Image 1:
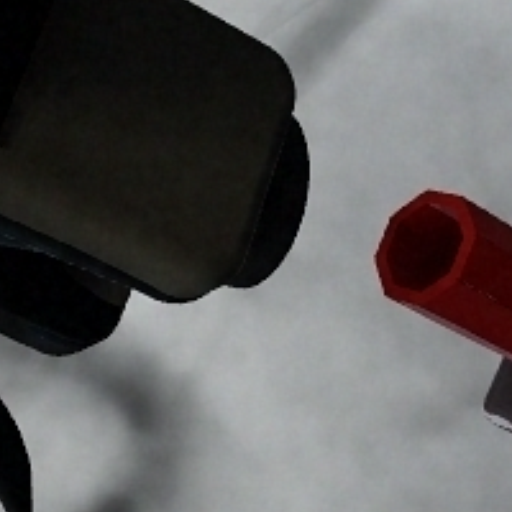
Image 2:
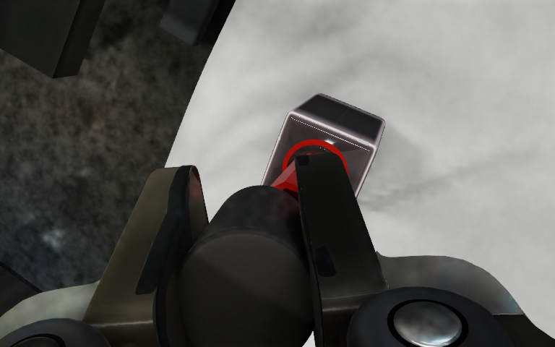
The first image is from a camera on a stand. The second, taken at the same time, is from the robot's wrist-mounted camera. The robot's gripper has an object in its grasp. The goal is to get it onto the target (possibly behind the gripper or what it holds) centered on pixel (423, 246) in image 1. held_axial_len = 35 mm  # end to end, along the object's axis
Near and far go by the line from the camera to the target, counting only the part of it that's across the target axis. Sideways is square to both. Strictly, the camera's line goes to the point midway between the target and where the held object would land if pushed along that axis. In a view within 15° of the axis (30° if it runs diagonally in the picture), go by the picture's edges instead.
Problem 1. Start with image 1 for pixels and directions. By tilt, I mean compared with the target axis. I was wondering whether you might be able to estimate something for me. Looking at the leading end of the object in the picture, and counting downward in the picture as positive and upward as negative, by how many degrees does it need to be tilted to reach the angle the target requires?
+13°
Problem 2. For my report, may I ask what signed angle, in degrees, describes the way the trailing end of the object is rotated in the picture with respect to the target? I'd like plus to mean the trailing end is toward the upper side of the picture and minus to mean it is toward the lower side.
-13°
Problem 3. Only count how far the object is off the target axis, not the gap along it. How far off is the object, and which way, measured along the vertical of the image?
3.4 mm toward the bottom
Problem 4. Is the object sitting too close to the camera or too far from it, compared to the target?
Too close
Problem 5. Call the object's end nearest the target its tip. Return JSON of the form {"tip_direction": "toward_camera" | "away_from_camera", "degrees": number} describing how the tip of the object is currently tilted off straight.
{"tip_direction": "toward_camera", "degrees": 7}
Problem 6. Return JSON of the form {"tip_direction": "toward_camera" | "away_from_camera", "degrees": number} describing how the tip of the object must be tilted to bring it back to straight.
{"tip_direction": "away_from_camera", "degrees": 7}
